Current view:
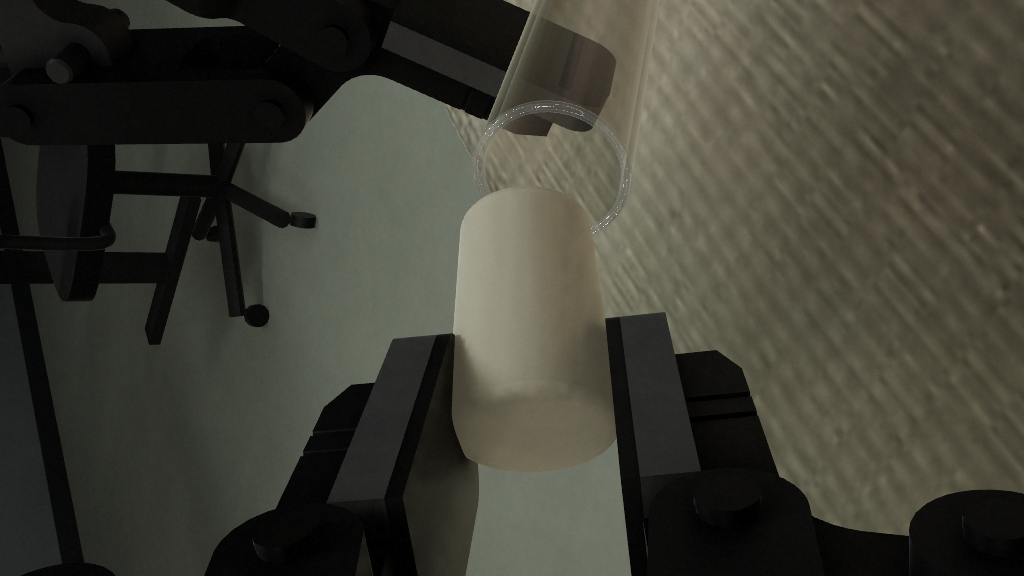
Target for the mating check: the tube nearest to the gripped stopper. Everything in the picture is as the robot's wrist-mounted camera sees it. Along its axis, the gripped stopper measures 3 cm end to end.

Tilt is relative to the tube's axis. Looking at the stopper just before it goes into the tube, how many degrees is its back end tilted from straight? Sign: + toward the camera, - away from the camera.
-16°
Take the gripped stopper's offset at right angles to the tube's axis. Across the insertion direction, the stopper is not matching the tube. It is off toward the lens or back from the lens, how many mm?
Back from the lens, 5 mm.
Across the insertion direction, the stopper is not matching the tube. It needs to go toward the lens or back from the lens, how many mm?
Toward the lens, 5 mm.
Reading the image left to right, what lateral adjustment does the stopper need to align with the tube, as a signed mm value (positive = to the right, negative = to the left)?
+1 mm
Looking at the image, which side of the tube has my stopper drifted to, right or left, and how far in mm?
Left, 1 mm
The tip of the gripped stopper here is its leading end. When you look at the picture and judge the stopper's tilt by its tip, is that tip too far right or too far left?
The tip is too far left.
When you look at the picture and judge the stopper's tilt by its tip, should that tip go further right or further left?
The tip should go further right.
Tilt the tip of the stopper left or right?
Right
